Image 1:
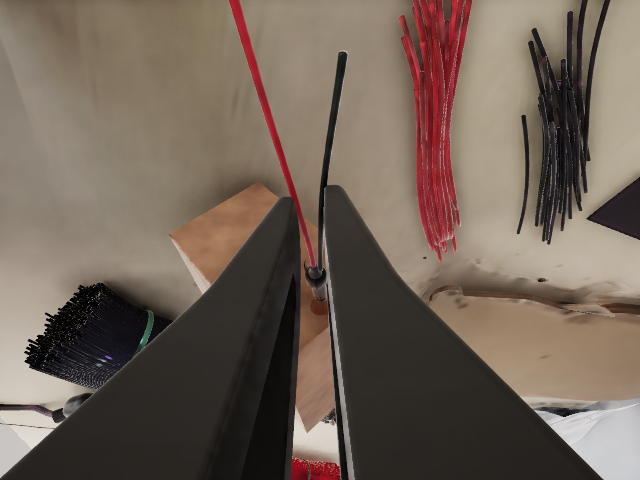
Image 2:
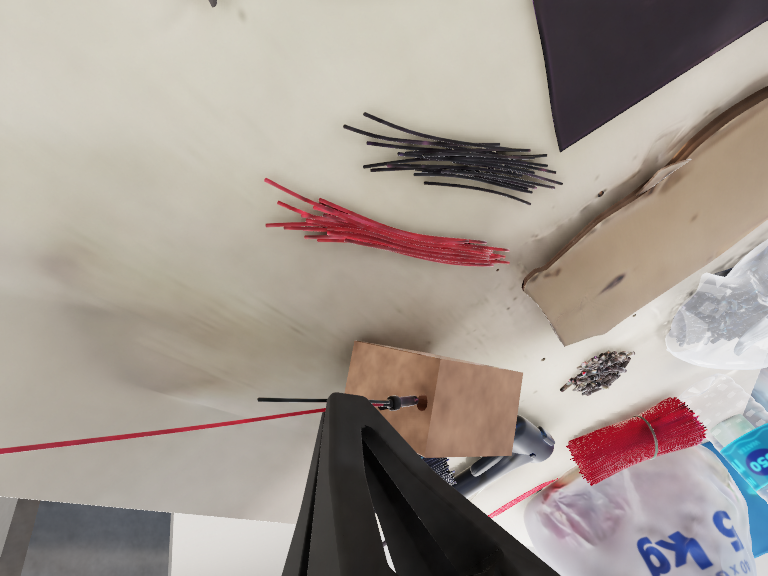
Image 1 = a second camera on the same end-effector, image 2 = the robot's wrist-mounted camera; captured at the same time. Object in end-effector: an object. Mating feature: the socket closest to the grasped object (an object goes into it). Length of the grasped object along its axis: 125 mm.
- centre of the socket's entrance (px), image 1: (322,305)
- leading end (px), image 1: (321,297)
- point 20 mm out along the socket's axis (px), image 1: (314,261)
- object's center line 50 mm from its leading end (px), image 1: (295,179)
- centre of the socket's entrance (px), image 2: (422,402)
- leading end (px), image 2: (416,400)
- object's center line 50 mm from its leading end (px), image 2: (313,411)
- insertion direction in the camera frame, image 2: [0.79, 0.22, 0.57]
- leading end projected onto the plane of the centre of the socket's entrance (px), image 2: (421,400)
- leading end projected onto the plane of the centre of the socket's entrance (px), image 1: (322,302)
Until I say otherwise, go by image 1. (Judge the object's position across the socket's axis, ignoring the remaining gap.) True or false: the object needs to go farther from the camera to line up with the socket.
False
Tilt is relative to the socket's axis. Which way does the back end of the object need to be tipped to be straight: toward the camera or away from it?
The back end needs to be tipped away from the camera.
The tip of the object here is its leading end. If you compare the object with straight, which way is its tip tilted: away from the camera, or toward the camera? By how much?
Away from the camera, 10 degrees
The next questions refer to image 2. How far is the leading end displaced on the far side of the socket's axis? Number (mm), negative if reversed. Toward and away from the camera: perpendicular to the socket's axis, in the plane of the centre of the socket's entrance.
1
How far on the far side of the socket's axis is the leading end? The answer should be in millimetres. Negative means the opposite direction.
1
